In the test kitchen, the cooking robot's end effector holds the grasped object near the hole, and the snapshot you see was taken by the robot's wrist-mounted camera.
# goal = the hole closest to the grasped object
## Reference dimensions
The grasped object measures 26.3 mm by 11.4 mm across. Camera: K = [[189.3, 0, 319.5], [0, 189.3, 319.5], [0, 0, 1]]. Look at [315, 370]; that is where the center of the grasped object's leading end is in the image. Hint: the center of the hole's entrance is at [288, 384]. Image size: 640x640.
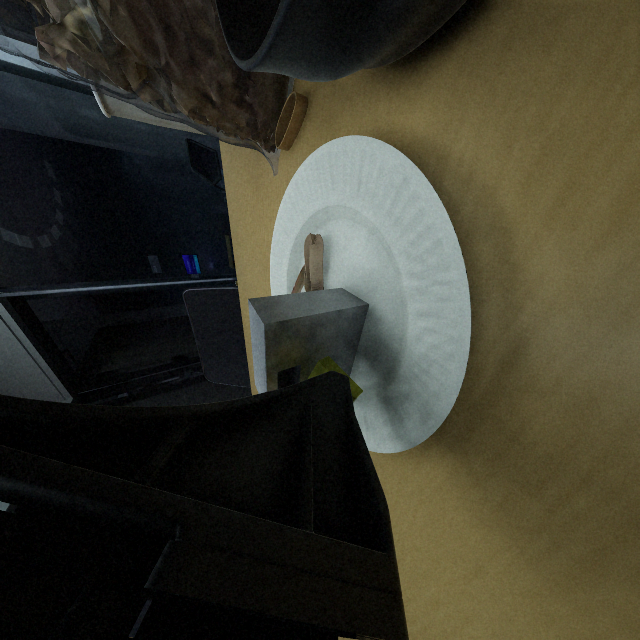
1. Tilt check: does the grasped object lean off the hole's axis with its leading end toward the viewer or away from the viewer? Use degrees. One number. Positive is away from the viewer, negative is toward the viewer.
-18
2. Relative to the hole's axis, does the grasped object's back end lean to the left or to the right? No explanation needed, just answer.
Right
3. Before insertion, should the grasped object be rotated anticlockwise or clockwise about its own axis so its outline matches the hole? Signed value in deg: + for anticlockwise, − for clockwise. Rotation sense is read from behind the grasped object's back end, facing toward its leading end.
14
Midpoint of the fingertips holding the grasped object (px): [329, 388]
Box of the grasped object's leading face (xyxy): [303, 355, 328, 385]
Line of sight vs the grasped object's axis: 74°
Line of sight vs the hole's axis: 54°
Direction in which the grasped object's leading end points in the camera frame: [-0.66, -0.61, 0.43]
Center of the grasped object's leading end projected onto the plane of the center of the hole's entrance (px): [312, 365]
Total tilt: 19°
